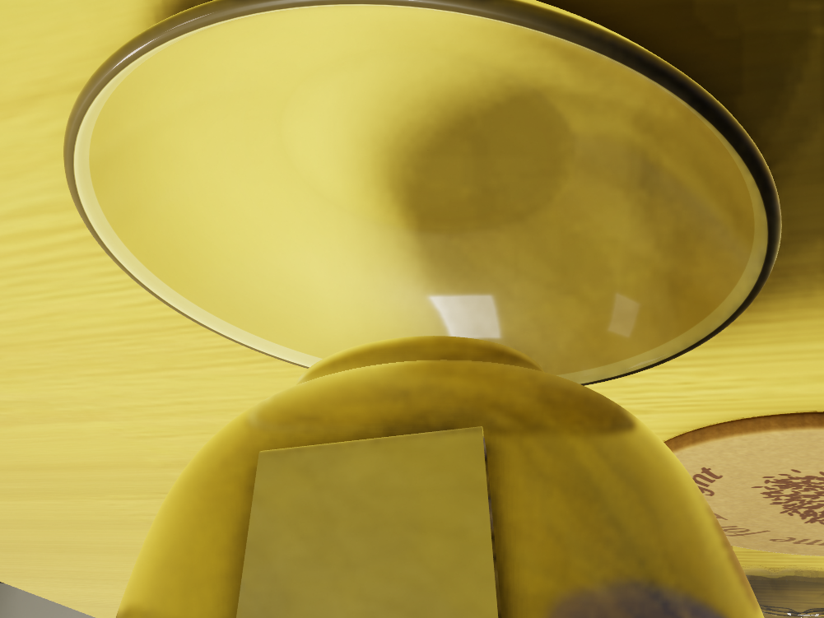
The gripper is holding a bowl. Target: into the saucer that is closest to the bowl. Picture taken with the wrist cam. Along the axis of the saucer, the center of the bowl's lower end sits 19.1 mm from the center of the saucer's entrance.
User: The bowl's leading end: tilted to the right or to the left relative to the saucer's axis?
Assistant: Left

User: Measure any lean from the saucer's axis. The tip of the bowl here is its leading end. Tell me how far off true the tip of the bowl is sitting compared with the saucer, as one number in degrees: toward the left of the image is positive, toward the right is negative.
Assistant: 10°

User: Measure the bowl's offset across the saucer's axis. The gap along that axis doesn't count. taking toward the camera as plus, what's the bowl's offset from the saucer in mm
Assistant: -3 mm

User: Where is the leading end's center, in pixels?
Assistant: x=420, y=392

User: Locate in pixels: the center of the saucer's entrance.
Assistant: x=413, y=252

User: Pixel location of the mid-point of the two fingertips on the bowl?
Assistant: x=395, y=531

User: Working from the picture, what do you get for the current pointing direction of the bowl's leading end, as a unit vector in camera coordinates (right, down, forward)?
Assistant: [-0.04, -0.88, 0.47]

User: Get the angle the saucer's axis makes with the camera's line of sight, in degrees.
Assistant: 59

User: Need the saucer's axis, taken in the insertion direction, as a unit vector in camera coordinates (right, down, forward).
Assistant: [0.13, -0.88, 0.46]

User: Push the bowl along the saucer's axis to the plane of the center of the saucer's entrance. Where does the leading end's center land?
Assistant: x=437, y=267
